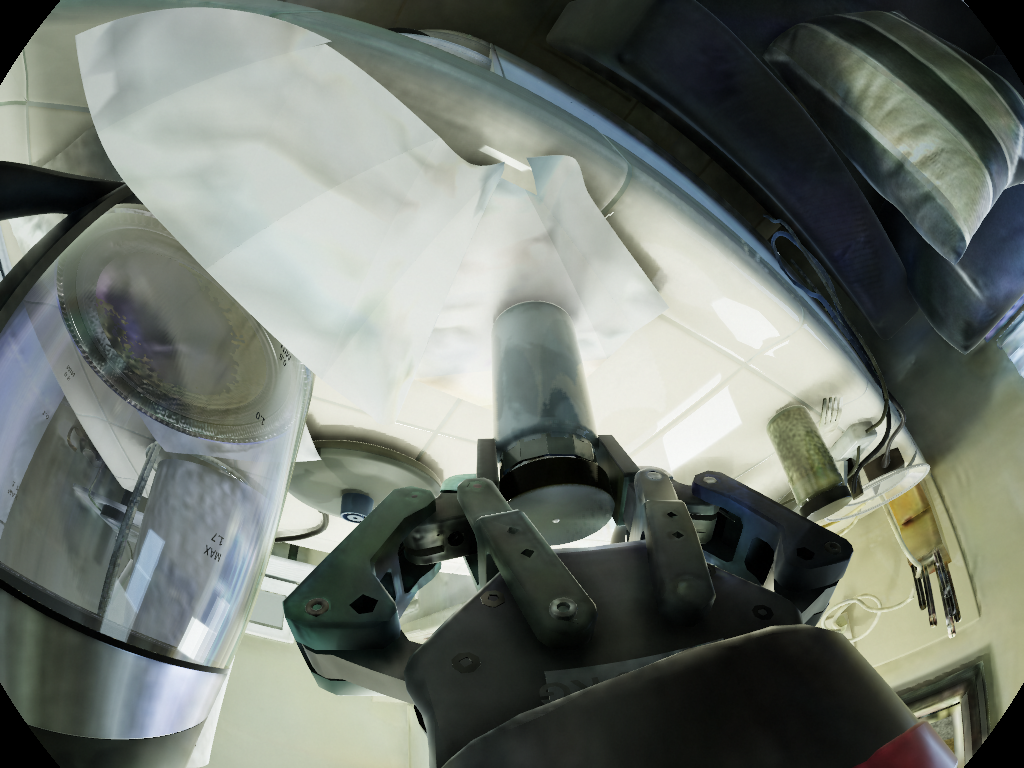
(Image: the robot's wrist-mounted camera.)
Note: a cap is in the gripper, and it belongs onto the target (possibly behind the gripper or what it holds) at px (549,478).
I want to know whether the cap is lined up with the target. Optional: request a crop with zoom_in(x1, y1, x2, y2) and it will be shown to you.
zoom_in(470, 390, 650, 570)
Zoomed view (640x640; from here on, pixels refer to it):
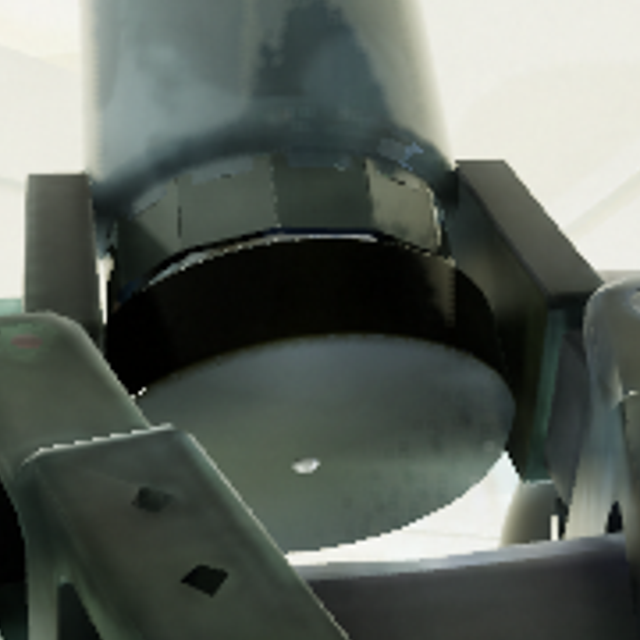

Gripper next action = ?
Swing the cap's back end 8.5° farther from the camera, pivoting on its leading end. Then push it straight on.
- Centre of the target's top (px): (284, 314)
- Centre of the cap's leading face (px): (290, 364)
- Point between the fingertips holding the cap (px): (264, 243)
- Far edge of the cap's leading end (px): (302, 463)
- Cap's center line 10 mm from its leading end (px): (302, 444)
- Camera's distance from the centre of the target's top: 15.9 cm
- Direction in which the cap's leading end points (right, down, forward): [-0.06, -0.65, 0.75]
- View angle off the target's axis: 63.4°
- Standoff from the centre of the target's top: 6 mm
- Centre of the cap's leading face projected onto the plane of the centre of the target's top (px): (285, 314)
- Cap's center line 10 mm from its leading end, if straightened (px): (300, 450)
